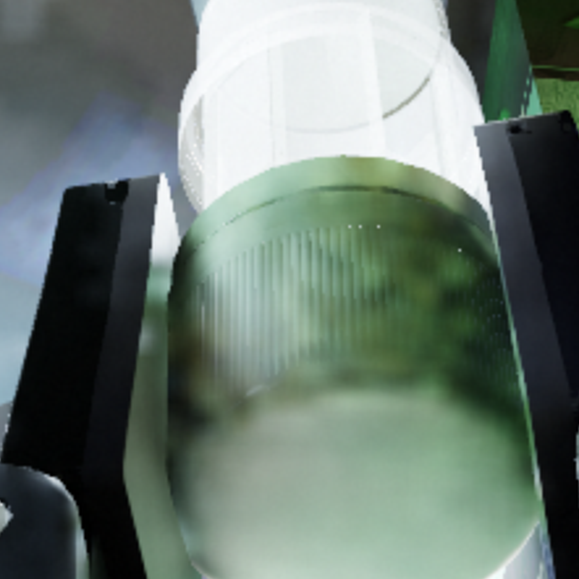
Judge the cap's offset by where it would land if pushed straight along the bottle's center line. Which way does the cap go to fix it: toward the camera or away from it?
Toward the camera, 1.8 mm.
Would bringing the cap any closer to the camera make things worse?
No
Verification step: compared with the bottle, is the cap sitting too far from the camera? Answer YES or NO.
YES
